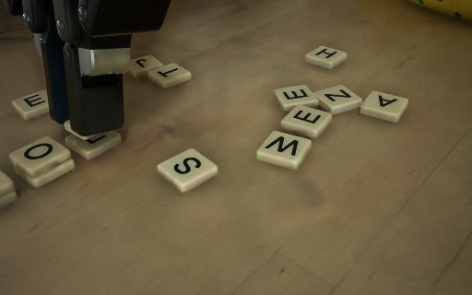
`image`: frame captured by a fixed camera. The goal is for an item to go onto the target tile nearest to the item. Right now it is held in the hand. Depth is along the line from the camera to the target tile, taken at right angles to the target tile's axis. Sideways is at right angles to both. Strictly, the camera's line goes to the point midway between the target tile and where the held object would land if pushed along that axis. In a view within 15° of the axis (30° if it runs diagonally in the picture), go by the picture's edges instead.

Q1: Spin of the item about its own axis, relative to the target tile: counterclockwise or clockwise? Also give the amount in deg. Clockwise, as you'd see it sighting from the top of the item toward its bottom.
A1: Clockwise, 2.6°

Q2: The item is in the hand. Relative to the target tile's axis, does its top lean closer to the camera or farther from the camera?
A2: Farther

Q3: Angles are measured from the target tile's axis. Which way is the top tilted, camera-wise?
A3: Away from the camera.

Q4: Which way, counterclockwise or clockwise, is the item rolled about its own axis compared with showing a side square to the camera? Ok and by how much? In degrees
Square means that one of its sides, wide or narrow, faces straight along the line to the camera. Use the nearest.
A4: Counterclockwise, 22.0°

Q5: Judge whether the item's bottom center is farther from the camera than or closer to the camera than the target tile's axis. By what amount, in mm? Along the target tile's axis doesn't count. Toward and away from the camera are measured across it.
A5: Closer, 4 mm

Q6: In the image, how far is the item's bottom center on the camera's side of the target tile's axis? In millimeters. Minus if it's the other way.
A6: +4

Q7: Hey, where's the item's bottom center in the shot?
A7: (93, 125)

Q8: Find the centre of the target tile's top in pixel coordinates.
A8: (92, 135)

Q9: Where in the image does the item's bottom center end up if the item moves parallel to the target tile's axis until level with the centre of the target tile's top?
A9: (96, 139)

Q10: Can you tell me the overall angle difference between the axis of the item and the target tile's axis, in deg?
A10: 7.0°
